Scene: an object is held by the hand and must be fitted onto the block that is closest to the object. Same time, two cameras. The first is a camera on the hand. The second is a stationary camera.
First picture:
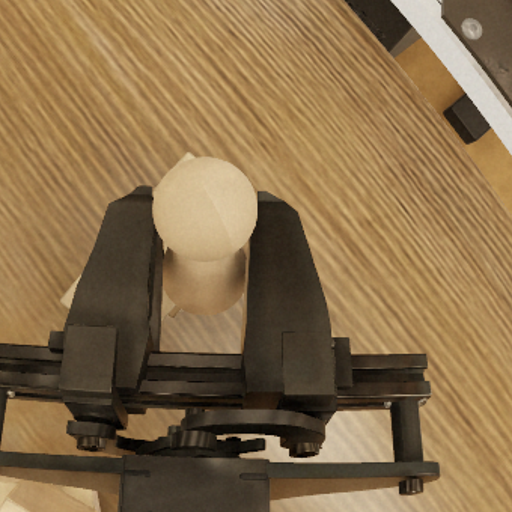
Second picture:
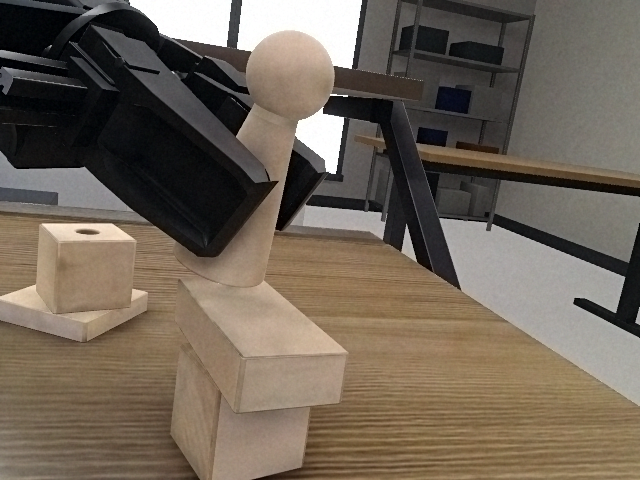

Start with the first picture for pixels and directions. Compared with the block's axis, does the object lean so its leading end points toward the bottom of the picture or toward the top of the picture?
Down
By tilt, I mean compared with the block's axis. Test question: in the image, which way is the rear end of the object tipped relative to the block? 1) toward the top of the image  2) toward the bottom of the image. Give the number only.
1
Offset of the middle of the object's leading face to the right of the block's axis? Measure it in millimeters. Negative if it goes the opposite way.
14.3
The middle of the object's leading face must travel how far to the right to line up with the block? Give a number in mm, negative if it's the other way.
-14.3
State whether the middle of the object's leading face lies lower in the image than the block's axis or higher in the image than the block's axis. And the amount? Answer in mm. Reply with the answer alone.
4.6 mm lower
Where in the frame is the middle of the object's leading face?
(204, 272)
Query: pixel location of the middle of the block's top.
(157, 255)
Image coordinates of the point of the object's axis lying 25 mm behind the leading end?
(204, 246)
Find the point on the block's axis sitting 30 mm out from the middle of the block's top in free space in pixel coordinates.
(148, 254)
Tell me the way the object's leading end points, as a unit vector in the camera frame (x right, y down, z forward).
[-0.02, 0.30, 0.95]
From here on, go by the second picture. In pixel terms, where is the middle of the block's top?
(253, 310)
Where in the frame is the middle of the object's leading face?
(218, 263)
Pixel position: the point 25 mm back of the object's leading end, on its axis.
(252, 174)
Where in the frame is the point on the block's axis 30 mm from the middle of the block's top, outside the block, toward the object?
(267, 205)
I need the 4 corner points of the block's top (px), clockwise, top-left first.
(176, 277), (260, 277), (351, 352), (243, 359)
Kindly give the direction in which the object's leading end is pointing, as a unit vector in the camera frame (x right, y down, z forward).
[-0.38, 0.88, 0.29]
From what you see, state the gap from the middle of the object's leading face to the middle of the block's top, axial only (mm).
15.2
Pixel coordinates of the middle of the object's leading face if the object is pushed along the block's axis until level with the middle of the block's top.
(212, 319)
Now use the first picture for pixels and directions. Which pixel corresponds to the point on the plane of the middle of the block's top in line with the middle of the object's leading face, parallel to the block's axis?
(204, 271)
